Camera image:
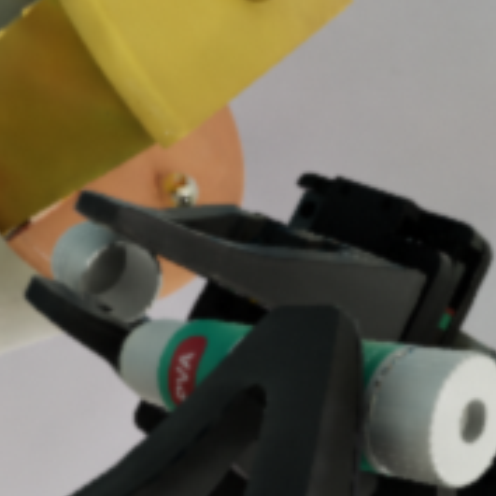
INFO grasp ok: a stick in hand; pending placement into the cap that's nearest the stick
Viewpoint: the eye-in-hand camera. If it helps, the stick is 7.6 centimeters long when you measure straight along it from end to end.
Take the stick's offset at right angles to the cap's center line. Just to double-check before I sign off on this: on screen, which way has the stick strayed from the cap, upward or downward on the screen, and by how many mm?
Downward, 10 mm
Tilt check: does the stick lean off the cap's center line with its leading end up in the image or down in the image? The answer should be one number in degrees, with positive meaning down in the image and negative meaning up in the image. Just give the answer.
+10
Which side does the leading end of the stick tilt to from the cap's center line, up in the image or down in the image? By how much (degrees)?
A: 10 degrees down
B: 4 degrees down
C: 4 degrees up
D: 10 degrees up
A
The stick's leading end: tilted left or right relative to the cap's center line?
Left
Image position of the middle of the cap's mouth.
(121, 283)
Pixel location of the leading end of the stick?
(151, 358)
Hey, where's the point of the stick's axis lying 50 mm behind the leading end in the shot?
(335, 399)
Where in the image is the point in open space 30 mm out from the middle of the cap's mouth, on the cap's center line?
(183, 327)
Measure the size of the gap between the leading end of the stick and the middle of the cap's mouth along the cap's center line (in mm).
19 mm
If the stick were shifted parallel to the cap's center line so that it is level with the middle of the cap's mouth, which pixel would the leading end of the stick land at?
(116, 328)
